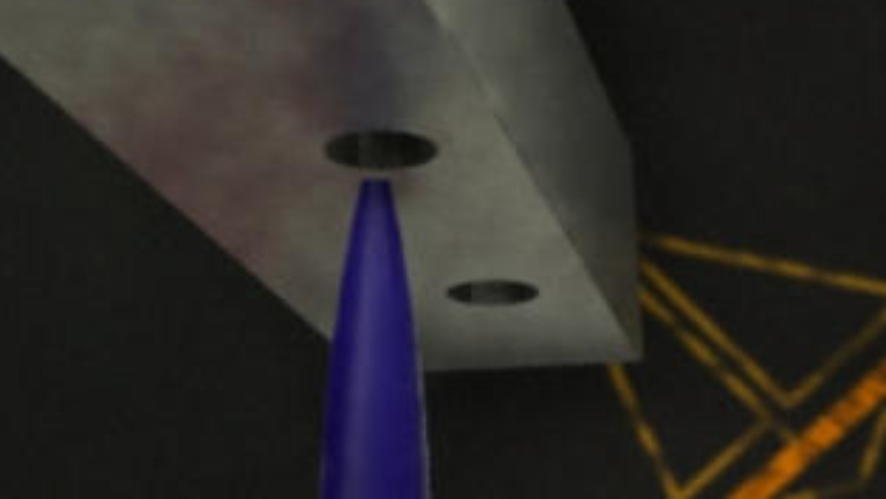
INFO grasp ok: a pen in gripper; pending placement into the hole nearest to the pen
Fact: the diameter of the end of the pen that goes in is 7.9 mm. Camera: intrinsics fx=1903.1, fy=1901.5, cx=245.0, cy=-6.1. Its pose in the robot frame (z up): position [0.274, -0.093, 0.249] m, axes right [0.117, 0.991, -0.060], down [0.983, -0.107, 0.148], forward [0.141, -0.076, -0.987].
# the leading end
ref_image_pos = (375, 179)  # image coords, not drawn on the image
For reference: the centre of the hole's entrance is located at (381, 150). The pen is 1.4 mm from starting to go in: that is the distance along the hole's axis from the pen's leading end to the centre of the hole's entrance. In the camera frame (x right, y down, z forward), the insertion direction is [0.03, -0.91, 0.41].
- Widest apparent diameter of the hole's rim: 115 px
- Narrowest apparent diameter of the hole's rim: 39 px
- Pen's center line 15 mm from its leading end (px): (374, 357)
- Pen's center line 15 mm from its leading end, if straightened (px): (375, 352)
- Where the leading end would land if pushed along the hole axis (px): (375, 164)

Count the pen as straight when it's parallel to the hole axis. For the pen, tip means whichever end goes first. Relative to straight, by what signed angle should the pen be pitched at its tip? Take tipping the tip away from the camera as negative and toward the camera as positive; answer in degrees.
-15°

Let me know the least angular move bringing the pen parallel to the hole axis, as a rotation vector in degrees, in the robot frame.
[-2, -15, 0]

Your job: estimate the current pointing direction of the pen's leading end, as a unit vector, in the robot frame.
[-0.94, 0.11, -0.31]

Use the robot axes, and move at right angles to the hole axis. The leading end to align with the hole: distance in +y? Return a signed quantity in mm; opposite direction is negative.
+1

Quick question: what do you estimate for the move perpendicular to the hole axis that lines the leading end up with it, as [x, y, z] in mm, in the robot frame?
[-1.9, 0.6, 3.0]

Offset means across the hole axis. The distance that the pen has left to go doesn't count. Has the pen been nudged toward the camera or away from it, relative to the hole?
Away from it

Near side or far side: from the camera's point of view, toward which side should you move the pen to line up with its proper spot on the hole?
Near side

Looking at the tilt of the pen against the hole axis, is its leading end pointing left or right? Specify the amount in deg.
0°
